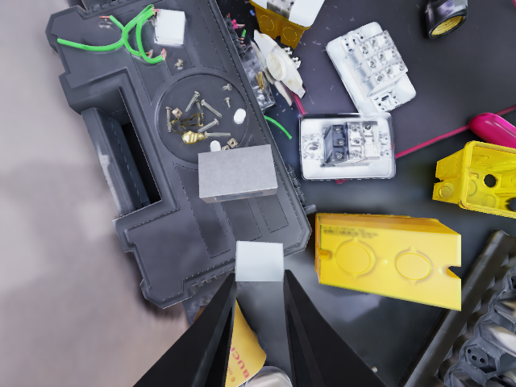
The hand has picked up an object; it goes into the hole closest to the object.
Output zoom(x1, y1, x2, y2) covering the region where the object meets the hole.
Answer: zoom(190, 150, 350, 310)
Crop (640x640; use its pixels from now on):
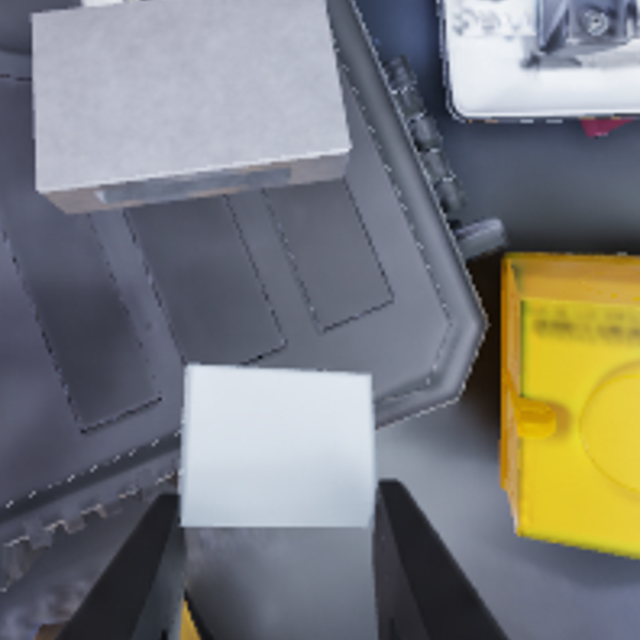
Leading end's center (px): [280, 371]
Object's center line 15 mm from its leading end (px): [280, 482]
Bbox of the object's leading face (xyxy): [186, 364, 371, 377]
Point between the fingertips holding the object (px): [278, 519]
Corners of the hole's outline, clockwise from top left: [94, 192], [291, 166], [291, 178], [104, 203]
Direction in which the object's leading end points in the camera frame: [0.01, -0.90, 0.44]
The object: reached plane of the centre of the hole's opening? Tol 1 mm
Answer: No
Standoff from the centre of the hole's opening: 30.7 mm
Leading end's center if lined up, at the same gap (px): [215, 380]
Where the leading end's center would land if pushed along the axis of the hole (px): [254, 173]
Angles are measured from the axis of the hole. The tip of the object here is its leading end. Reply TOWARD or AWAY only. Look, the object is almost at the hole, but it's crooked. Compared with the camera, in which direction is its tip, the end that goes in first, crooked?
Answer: AWAY
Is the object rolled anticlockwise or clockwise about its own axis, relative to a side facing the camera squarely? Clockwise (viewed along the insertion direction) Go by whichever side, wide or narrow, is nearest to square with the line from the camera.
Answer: Clockwise
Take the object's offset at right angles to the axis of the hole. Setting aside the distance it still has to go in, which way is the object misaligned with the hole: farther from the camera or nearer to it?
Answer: Nearer
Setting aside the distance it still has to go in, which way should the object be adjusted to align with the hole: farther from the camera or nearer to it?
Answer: Farther
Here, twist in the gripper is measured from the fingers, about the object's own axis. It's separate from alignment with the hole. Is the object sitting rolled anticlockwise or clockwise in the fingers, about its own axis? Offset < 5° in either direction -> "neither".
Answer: Clockwise
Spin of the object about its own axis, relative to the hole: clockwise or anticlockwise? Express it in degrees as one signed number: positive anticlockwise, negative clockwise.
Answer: -16
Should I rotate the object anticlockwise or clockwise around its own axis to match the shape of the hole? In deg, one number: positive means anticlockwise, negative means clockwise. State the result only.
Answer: 16
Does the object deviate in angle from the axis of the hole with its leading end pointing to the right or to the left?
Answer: Right
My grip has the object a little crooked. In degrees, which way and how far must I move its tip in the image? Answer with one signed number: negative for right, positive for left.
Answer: 8°
